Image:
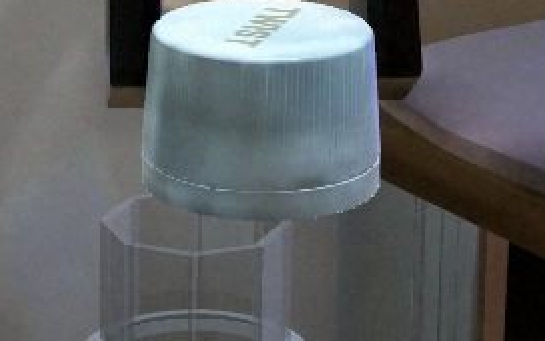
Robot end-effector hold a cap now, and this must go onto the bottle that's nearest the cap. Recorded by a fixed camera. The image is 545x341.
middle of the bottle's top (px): [196, 220]
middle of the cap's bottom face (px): [260, 178]
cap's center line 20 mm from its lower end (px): [263, 37]
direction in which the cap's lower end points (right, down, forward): [-0.02, 0.97, 0.26]
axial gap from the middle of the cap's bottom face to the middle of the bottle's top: 10 mm
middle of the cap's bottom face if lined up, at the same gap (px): [197, 153]
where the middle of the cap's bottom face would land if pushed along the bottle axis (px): [259, 247]
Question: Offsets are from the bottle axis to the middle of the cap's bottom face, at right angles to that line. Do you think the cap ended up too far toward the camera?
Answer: Yes
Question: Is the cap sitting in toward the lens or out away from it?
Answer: in
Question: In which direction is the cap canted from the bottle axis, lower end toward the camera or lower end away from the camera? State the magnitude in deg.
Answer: 0 deg
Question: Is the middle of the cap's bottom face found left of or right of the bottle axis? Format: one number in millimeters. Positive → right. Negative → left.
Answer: 9
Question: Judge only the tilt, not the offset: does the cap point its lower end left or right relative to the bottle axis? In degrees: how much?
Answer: 0 deg
